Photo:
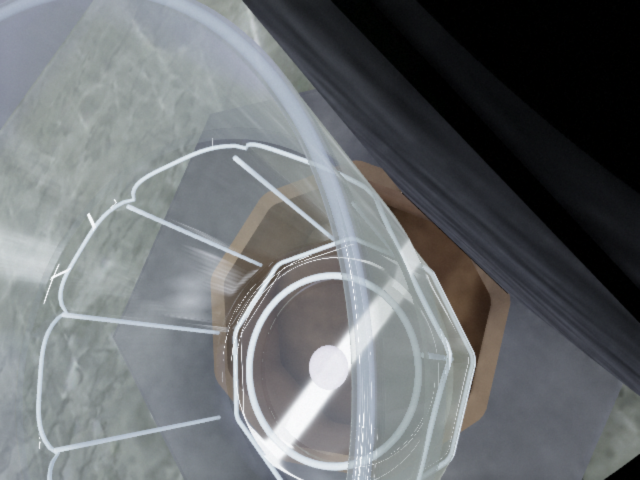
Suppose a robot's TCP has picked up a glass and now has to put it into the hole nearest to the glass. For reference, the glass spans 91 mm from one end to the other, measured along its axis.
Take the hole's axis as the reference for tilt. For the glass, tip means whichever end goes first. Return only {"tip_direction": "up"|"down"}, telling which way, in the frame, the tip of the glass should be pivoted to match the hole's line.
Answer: {"tip_direction": "up"}
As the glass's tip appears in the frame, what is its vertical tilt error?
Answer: Tip tilted down
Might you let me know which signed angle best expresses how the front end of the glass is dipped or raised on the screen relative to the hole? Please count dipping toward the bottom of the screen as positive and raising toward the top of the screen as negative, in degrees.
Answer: +4°
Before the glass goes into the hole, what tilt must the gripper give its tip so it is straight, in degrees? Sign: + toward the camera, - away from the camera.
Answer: -6°
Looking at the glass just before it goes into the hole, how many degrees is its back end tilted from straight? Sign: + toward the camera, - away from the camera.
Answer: -6°
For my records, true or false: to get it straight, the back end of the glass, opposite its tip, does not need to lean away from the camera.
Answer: True
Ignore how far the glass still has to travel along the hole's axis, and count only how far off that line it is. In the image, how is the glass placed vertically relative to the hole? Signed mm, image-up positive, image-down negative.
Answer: -13 mm
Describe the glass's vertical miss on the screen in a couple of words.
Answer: Too far down
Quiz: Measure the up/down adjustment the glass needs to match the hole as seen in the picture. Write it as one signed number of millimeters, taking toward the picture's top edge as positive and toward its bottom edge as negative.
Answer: +13 mm
